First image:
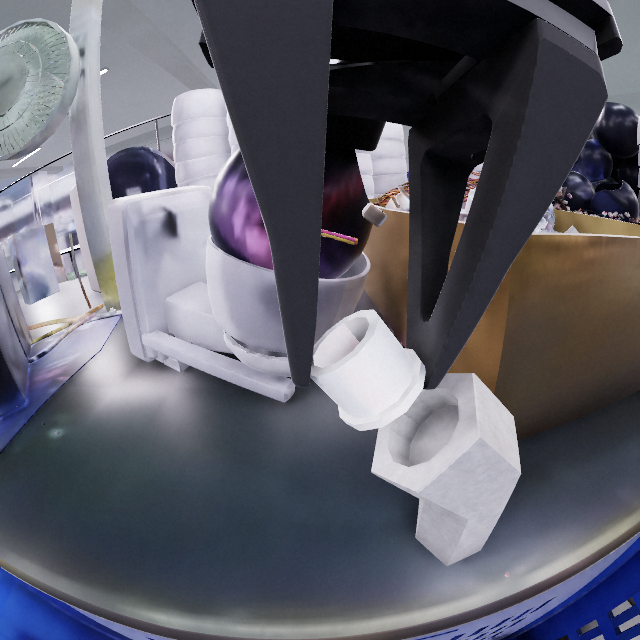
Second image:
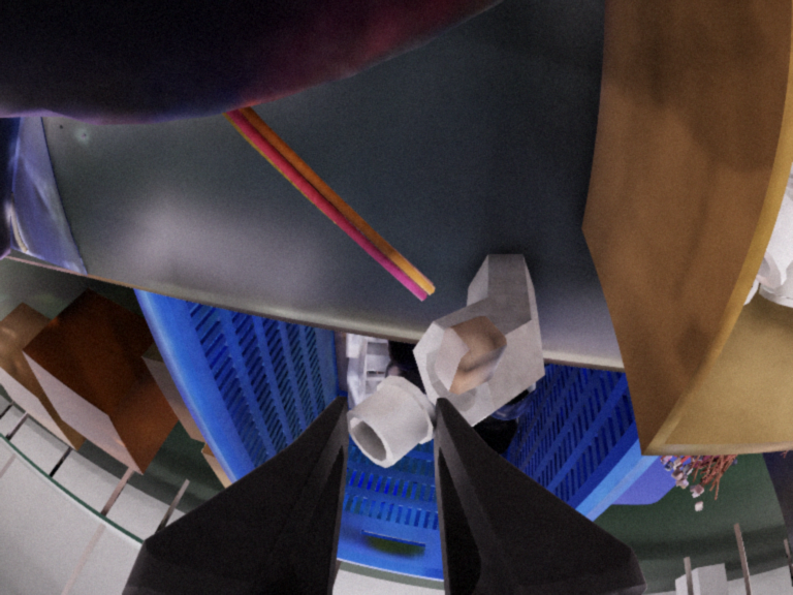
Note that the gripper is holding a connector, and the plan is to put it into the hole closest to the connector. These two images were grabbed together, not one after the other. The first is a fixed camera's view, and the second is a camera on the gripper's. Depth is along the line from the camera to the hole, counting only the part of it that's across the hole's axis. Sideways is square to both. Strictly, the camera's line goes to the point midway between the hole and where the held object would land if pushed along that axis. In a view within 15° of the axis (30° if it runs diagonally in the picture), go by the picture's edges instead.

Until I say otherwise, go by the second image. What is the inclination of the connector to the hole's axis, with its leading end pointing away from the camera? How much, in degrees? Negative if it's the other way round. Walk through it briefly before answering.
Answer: If it were straight, the connector would be seen about 64° from end-on
It's seen about 60° from end-on
Its back end leans 64 - 60 = 4° closer to the camera, so its leading end points farther from the camera
Answer: 4

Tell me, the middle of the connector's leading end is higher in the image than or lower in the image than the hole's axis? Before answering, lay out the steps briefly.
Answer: Leading end at (408, 408), hole at (449, 378)
Gap along the axis ≈ 18.3 mm
Pushed straight in, it lands at (452, 384)
Its miss has a component of 5.9 px down in the image
Scale that way ≈ 2.98 px/mm
Offset = 5.9 / 2.98 = 2.0 mm
Answer: Lower

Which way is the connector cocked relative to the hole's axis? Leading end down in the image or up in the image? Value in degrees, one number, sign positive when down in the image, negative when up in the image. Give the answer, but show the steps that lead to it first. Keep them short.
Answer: Leading end at (408, 408)
10 mm back along its center line: (385, 426)
If it were straight, that would be at (382, 422)
The difference has a component of 5.0 px down in the image
At about 3.34 px/mm, that's 5.0 / 3.34 = 1.5 mm
Its back end leans asin(1.5 / 10) = 9° that way, so its leading end points up in the image
Answer: -9
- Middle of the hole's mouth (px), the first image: (421, 425)
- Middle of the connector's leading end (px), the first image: (382, 390)
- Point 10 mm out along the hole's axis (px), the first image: (398, 407)
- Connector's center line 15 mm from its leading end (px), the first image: (346, 347)
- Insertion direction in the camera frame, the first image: [0.75, 0.61, 0.26]
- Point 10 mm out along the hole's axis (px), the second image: (426, 391)
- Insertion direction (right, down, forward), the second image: [0.80, -0.29, 0.52]
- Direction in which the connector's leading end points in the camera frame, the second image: [0.70, -0.38, 0.61]
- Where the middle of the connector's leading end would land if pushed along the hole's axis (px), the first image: (427, 424)
